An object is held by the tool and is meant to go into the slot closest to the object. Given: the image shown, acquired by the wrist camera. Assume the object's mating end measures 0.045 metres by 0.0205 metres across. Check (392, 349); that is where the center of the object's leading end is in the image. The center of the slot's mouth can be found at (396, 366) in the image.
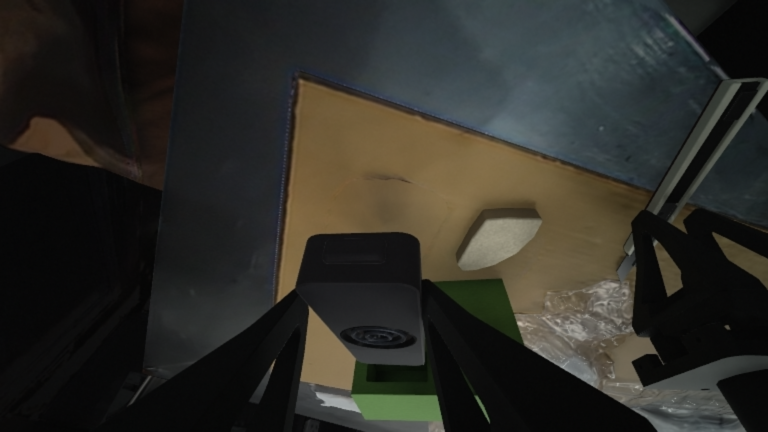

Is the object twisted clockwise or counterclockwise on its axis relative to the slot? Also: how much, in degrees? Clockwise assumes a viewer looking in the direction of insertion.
clockwise, 2°
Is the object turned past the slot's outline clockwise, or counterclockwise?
clockwise
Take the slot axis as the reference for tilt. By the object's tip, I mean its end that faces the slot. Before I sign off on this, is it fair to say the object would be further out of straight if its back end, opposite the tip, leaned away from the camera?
No
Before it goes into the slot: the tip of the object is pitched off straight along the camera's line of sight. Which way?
Away from the lens
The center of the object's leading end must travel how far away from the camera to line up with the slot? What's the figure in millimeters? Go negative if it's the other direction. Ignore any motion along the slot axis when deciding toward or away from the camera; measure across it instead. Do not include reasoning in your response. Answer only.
+2
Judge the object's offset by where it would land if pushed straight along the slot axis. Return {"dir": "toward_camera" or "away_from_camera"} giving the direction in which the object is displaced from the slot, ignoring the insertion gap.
{"dir": "toward_camera"}
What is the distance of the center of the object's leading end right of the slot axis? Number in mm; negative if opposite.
0
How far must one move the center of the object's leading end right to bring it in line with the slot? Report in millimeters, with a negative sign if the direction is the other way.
0
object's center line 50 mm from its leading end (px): (382, 327)
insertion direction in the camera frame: [0.16, 0.78, 0.61]
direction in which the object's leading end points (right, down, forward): [0.13, 0.61, 0.78]
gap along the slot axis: 30 mm
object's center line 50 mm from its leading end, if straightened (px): (380, 307)
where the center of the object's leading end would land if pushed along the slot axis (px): (397, 368)
